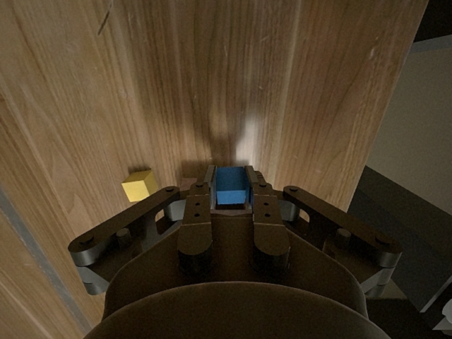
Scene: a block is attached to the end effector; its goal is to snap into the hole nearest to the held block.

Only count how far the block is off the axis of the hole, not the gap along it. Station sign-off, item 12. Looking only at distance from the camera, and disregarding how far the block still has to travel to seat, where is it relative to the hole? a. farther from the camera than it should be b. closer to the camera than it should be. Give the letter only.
a
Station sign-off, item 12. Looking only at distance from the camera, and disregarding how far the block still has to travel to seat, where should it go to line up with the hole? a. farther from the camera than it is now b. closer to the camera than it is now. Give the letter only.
b
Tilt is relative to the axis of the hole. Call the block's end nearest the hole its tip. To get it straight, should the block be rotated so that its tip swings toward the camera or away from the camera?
Toward the camera
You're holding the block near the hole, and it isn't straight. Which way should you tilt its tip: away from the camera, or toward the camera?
toward
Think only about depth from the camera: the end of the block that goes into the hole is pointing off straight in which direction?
Away from the camera
